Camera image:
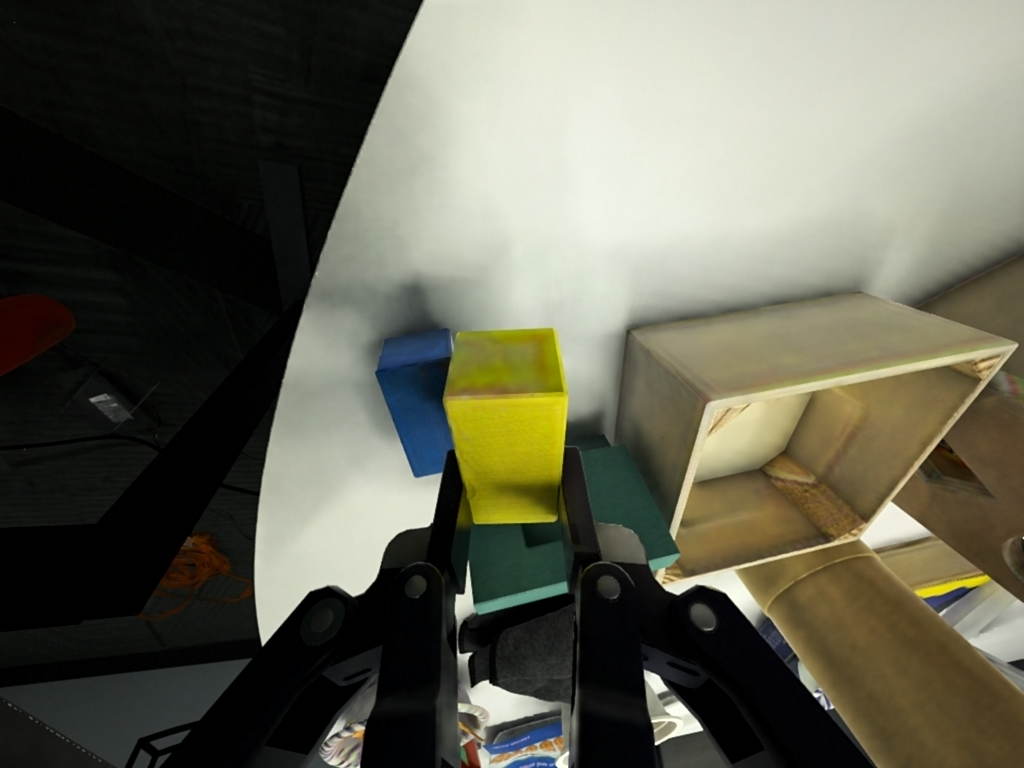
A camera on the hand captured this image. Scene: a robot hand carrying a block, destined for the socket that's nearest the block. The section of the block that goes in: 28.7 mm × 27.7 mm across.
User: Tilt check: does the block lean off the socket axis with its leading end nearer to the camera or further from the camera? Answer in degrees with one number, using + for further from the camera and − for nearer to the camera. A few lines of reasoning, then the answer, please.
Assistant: If it were straight, the block would be seen about 26° from end-on
It's seen about 32° from end-on
Its tail end leans 32 - 26 = 6° further from the camera, so its leading end points nearer to the camera
=> -6
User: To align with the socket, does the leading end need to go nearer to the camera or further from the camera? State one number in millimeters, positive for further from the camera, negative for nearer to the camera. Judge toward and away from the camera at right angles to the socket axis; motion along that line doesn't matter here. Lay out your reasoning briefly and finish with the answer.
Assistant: Leading end at (514, 487), socket at (551, 507)
Gap along the axis ≈ 35.5 mm
Pushed straight in, it lands at (518, 524)
Its miss has a component of 17.6 px nearer to the camera
Scale that way ≈ 2.23 px/mm
Offset = 17.6 / 2.23 = 7.9 mm
=> 7.9
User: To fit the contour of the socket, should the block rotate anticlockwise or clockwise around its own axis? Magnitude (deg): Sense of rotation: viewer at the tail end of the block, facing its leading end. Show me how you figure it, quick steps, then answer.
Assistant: Across its leading end, its midline runs from (475, 488) to (553, 486)
Matched to the socket, that would run from (475, 495) to (552, 479)
So it's rolled about 11° clockwise
=> anticlockwise, 11 degrees
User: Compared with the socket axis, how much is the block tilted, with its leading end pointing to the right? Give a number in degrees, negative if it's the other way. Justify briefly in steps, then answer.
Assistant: Leading end at (514, 487)
50 mm back along its center line: (506, 386)
If it were straight, that would be at (505, 399)
The difference has a component of 0.4 px to the left
At about 3.76 px/mm, that's 0.4 / 3.76 = 0.1 mm
Its tail end leans asin(0.1 / 50) = 0° that way
=> 0
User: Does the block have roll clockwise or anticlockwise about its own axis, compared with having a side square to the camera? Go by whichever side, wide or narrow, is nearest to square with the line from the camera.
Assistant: clockwise
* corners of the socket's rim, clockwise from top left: (511, 484), (573, 471), (595, 532), (525, 548)
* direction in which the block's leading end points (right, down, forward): [0.05, 0.74, 0.67]
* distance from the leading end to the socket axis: 16.7 mm
